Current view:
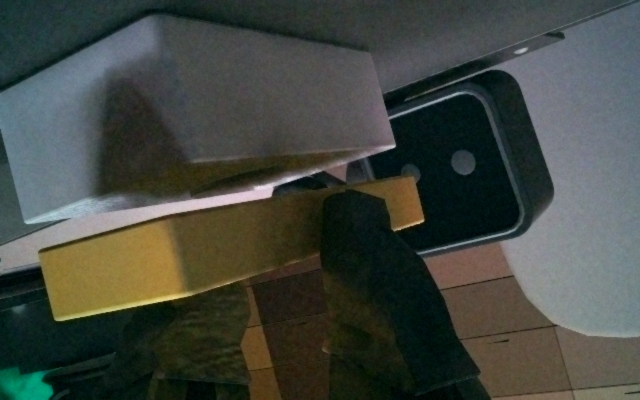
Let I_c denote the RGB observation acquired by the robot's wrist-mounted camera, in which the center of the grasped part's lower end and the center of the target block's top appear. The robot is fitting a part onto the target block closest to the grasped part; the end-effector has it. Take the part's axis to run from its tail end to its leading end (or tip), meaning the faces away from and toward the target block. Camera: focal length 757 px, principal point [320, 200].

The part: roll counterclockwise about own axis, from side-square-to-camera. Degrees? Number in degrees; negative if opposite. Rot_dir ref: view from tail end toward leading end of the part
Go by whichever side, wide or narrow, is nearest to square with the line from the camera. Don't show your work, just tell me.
35
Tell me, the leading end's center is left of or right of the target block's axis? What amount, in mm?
Right, 3 mm
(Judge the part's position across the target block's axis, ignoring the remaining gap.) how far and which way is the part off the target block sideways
3 mm right
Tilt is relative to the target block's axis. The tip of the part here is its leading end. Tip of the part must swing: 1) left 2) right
1
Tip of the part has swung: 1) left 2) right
2
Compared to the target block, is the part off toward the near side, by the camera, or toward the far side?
Toward the near side, 11 mm.
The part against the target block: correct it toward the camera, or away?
away
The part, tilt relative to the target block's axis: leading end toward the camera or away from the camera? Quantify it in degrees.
Toward, 1 deg
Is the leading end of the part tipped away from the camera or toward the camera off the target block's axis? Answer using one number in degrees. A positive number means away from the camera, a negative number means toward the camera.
-1
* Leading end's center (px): [261, 201]
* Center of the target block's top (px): [241, 185]
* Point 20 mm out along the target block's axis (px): [270, 290]
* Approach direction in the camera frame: [-0.26, -0.96, 0.04]
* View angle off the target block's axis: 85 deg
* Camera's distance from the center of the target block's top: 14.0 cm
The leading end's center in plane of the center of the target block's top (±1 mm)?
No
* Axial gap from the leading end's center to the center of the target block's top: 4 mm
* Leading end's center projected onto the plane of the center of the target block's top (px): [254, 176]
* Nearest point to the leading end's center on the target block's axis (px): [247, 208]
